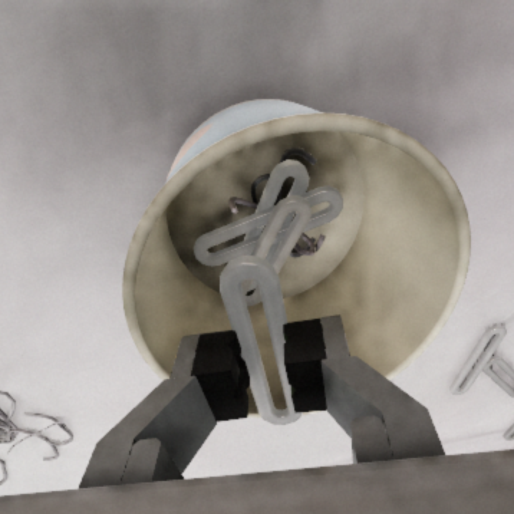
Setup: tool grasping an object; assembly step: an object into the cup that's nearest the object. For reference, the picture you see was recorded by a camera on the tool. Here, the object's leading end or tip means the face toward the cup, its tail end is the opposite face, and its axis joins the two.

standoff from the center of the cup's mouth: 5.9 mm
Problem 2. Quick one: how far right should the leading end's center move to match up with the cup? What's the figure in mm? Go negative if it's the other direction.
12.9
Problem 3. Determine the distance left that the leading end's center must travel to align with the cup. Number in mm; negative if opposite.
-12.9
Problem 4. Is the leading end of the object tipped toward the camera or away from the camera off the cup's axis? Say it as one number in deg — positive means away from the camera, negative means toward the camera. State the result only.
3
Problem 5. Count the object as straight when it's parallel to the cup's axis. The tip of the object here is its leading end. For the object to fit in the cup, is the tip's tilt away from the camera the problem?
Yes
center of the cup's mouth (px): [304, 312]
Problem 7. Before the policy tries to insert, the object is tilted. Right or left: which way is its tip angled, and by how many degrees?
Right, 9 degrees
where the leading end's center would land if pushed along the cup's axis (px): [264, 337]
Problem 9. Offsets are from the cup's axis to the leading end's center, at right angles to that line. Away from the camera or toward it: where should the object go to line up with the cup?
Toward it
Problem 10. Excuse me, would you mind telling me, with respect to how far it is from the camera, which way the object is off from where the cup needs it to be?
Too far from the camera
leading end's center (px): [267, 350]
